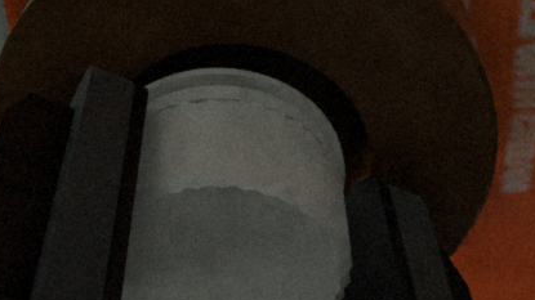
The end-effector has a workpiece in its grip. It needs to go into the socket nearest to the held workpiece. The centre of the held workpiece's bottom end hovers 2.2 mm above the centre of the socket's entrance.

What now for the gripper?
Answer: Swing the workpiece's back end 5° left, pivoting on its leading end. Shift the workpiece 2 mm right. Then guide it straight in.

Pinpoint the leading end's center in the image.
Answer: x=219, y=174

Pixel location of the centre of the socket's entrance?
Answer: x=236, y=162

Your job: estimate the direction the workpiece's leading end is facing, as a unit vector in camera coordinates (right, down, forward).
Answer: [0.00, -0.59, 0.81]

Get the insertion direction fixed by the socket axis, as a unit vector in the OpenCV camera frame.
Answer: [0.09, -0.55, 0.83]

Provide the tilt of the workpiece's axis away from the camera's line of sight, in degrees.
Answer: 39°

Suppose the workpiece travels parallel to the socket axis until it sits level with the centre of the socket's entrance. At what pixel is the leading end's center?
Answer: x=221, y=164
